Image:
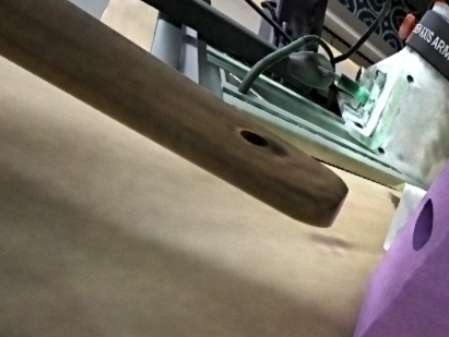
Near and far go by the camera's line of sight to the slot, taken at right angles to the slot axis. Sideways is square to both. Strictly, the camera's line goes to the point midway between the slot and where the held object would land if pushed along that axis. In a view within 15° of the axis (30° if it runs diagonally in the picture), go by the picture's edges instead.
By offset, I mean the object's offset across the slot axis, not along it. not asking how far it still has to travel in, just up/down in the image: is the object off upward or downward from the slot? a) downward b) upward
a
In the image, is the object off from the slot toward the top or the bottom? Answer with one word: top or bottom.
bottom
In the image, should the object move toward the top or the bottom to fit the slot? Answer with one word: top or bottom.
top
